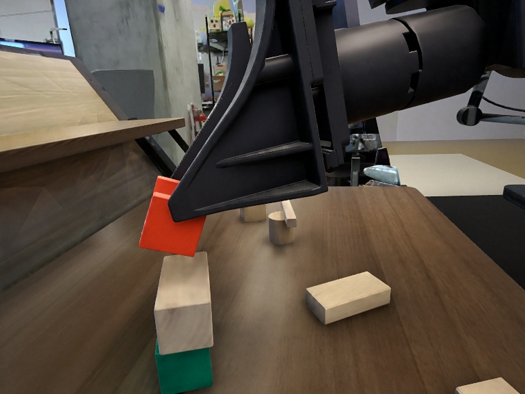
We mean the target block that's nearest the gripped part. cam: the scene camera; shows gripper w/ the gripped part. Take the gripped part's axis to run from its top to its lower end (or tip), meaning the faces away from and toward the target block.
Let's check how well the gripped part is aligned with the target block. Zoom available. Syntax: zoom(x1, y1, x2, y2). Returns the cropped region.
zoom(90, 170, 260, 340)
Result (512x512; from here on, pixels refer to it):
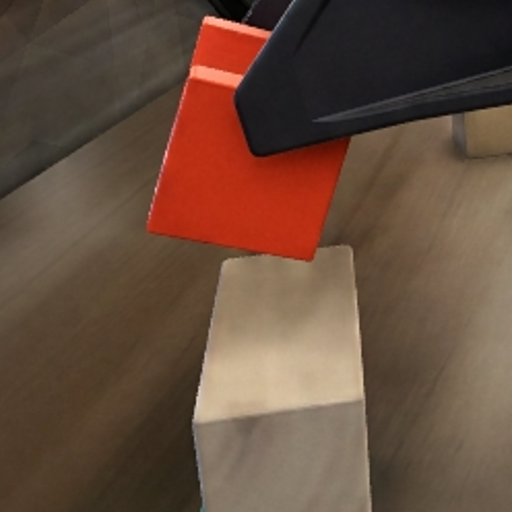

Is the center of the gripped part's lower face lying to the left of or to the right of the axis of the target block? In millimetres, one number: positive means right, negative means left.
-6.3

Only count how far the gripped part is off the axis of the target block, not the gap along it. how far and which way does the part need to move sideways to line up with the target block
6.3 mm right

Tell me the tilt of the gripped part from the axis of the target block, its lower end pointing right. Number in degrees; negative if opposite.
-21

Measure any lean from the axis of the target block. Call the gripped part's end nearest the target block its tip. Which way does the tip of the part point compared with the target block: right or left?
Left

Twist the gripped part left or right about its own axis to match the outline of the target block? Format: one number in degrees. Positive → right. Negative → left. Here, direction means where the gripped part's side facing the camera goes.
-3

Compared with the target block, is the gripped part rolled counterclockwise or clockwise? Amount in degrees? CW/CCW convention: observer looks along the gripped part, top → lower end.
counterclockwise, 3 degrees

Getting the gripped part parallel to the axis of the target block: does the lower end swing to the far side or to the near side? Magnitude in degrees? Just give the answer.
far side, 1 degree

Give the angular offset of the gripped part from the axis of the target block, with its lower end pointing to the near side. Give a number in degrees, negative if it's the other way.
+1

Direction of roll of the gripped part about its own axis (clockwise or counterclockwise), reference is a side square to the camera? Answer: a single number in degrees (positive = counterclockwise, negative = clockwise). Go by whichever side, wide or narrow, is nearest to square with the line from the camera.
+4

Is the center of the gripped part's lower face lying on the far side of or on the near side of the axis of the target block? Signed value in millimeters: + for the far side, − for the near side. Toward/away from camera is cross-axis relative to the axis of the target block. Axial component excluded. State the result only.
+14.1

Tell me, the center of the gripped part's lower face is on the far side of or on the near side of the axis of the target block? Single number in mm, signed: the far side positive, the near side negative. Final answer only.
+14.1
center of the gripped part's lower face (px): [233, 191]
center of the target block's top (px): [283, 318]
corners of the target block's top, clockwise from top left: [220, 258], [352, 241], [365, 395], [187, 422]
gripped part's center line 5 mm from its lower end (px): [239, 168]
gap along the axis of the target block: 22.9 mm
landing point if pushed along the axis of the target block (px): [247, 291]
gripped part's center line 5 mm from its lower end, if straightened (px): [230, 168]
